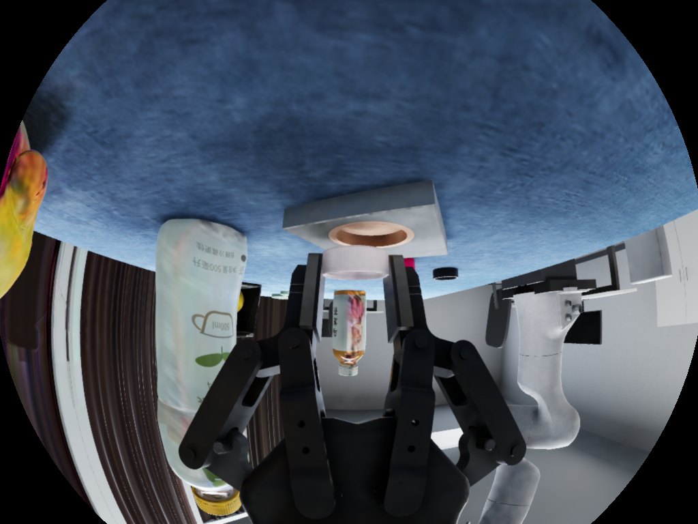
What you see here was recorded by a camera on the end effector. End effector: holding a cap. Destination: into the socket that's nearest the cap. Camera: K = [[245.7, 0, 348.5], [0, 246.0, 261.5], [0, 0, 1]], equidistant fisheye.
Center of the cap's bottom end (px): (355, 252)
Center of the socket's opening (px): (371, 237)
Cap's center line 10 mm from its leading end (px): (355, 273)
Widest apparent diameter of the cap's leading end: 66 px
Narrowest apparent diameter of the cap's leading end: 15 px
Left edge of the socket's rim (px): (335, 237)
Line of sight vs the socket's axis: 72 degrees
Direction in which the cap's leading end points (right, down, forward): [0.01, -0.98, 0.19]
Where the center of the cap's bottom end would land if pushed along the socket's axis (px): (355, 235)
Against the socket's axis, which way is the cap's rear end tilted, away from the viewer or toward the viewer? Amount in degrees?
Away, 1 degree
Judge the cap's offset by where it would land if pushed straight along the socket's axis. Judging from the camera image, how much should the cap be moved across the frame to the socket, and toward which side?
7.9 mm toward the right
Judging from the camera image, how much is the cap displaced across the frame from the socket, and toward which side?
7.9 mm toward the left
